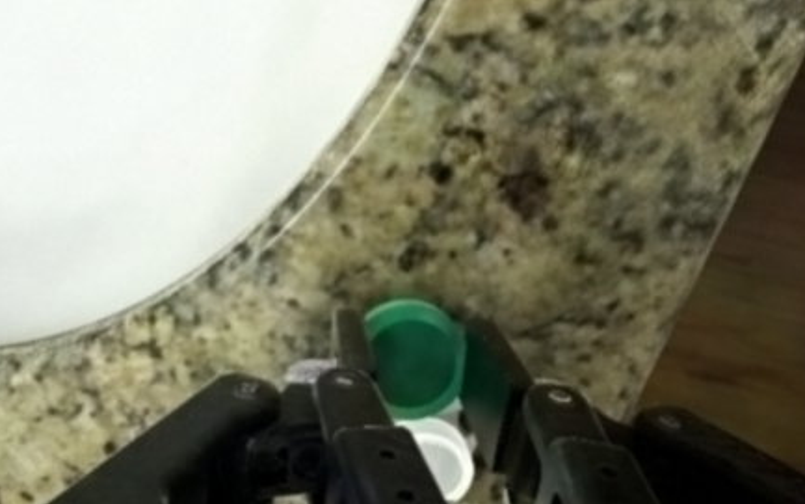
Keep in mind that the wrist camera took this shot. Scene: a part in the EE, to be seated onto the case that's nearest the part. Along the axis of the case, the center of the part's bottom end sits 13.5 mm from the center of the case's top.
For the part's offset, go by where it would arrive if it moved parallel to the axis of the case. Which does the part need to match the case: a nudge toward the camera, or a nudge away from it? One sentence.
It needs a nudge away from the camera.

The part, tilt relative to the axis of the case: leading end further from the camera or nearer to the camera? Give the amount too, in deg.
12° further

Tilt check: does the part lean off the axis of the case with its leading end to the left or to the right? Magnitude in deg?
6° left

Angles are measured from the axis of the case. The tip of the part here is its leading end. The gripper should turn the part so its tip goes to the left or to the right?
So the tip goes to the right.
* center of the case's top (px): (439, 379)
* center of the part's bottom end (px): (404, 355)
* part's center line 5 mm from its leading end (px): (407, 360)
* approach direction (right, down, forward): [0.03, -0.37, 0.93]
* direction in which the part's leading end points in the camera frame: [0.01, -0.15, 0.99]
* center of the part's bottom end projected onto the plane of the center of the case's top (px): (398, 332)
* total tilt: 13°
